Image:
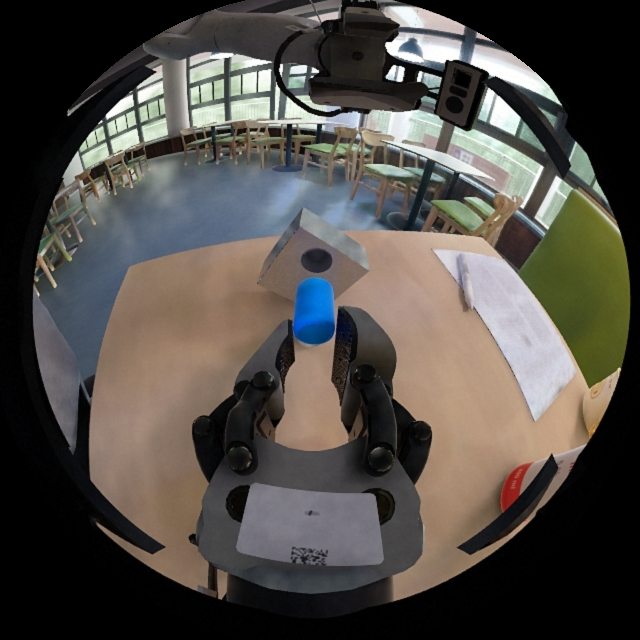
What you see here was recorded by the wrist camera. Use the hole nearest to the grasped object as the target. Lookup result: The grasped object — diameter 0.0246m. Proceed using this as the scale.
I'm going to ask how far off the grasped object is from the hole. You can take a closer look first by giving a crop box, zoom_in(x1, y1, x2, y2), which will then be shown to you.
zoom_in(250, 210, 400, 360)
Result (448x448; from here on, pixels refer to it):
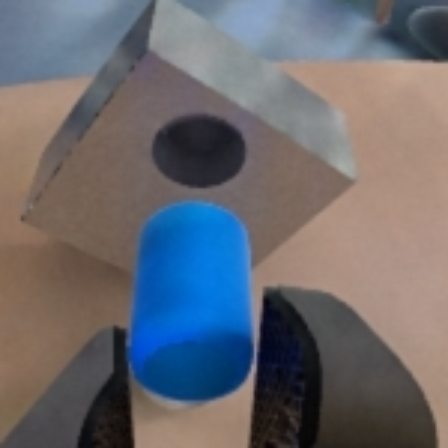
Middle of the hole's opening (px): (198, 152)
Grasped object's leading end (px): (193, 244)
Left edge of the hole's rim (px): (151, 150)
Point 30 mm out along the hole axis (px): (194, 231)
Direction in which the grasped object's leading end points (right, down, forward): [0.00, -0.75, 0.66]
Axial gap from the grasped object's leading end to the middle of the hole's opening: 37.9 mm
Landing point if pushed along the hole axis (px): (199, 142)
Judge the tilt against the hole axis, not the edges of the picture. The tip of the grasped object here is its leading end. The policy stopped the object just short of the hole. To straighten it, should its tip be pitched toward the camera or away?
Its tip should be pitched toward the camera.
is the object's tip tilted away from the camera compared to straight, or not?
yes
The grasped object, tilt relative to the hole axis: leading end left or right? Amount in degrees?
1.2° left
